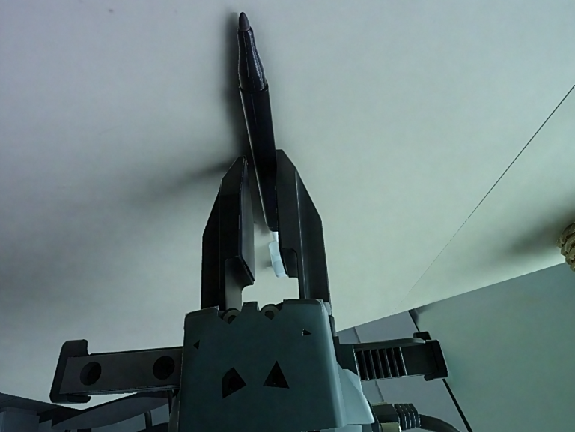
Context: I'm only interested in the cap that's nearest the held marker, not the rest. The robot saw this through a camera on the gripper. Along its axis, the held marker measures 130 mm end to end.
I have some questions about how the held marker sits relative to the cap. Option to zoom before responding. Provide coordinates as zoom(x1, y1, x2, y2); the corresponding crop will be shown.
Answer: zoom(230, 210, 330, 310)
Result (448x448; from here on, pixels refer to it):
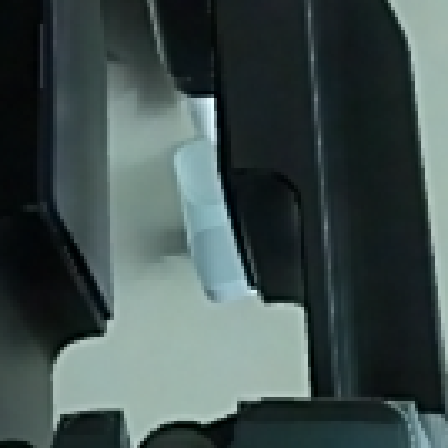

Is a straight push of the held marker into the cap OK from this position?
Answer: Yes. It's lined up and straight, so guide it straight in.

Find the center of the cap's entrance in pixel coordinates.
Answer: (215, 169)

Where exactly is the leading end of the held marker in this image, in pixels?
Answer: (213, 141)

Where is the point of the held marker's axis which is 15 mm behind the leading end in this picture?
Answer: (204, 80)

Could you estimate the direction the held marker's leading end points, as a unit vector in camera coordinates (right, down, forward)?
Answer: [0.05, 0.56, 0.83]

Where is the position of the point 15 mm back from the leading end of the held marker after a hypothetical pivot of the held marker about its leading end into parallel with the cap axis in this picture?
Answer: (206, 81)

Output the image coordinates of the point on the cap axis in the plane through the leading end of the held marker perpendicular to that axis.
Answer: (212, 143)

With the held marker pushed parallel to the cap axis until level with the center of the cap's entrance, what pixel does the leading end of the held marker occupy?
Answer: (216, 167)
